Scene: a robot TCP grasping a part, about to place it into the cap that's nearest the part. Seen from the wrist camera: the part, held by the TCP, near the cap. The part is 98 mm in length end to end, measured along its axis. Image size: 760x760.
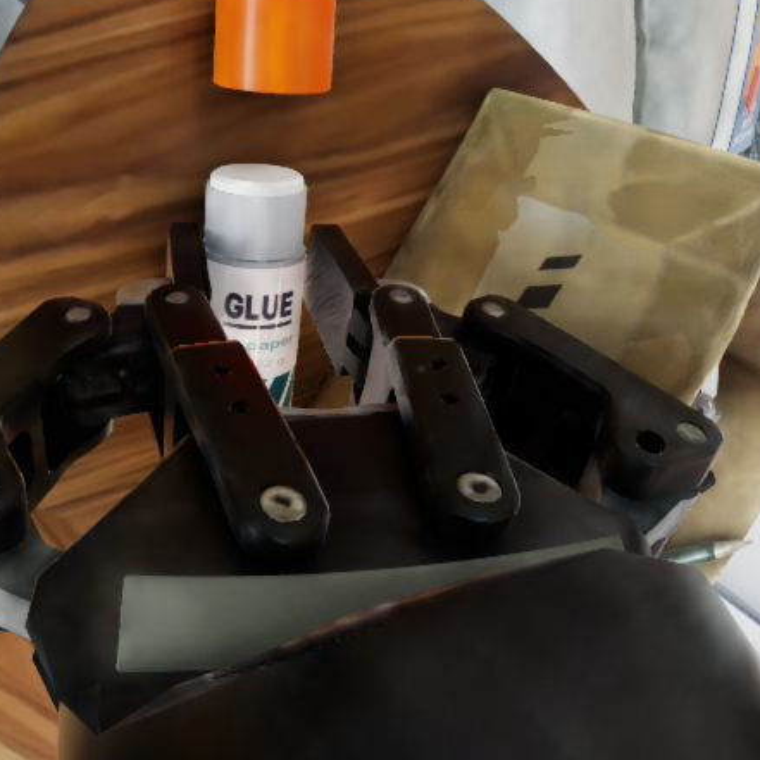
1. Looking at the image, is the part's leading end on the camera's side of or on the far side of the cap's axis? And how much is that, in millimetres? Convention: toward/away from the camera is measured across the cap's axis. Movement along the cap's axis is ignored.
Can't tell exactly from this view: probably between 9.0 mm to the camera's side and 5.0 mm to the far side. I'd look again from closer, or from another side.
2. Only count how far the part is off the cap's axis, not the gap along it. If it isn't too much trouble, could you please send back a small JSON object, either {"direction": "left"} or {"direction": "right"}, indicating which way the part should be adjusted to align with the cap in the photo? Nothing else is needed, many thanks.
{"direction": "right"}
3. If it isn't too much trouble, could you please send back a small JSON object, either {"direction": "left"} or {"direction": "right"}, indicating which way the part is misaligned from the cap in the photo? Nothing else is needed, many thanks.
{"direction": "left"}
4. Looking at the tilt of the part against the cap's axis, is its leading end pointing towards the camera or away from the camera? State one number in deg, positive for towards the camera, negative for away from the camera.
-2
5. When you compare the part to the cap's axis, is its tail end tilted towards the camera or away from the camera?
Towards
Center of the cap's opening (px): [272, 84]
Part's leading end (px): [257, 171]
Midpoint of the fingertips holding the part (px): [248, 257]
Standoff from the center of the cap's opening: 21.2 mm
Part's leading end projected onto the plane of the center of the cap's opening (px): [262, 83]
